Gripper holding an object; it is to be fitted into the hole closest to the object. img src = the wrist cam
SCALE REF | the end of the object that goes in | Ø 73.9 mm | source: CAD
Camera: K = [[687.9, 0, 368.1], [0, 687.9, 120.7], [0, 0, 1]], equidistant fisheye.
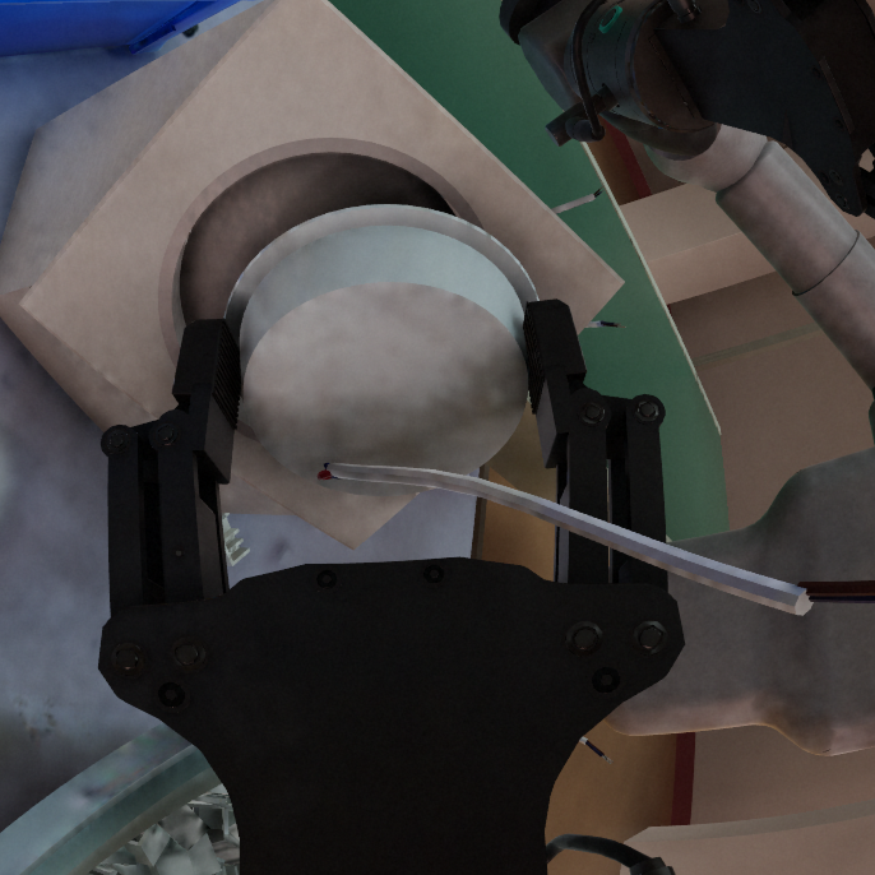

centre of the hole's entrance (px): (330, 310)
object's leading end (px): (383, 347)
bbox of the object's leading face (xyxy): [224, 201, 541, 458]
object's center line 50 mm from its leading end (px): (392, 512)
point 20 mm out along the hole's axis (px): (335, 343)
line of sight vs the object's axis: 36°
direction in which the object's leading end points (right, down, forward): [-0.01, -0.29, 0.96]
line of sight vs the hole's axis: 21°
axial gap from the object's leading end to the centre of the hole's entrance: 9 mm
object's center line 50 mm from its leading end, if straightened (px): (422, 466)
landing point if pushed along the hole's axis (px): (379, 333)
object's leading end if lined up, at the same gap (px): (332, 323)

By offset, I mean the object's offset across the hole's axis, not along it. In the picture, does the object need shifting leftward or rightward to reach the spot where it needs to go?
It needs shifting leftward.

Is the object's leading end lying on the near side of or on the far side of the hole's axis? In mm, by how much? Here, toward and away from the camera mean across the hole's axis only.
far side, 9 mm

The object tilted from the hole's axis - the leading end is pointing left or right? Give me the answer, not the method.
right

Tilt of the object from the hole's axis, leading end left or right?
right

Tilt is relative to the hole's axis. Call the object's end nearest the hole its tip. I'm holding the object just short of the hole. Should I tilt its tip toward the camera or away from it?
Away from the camera.
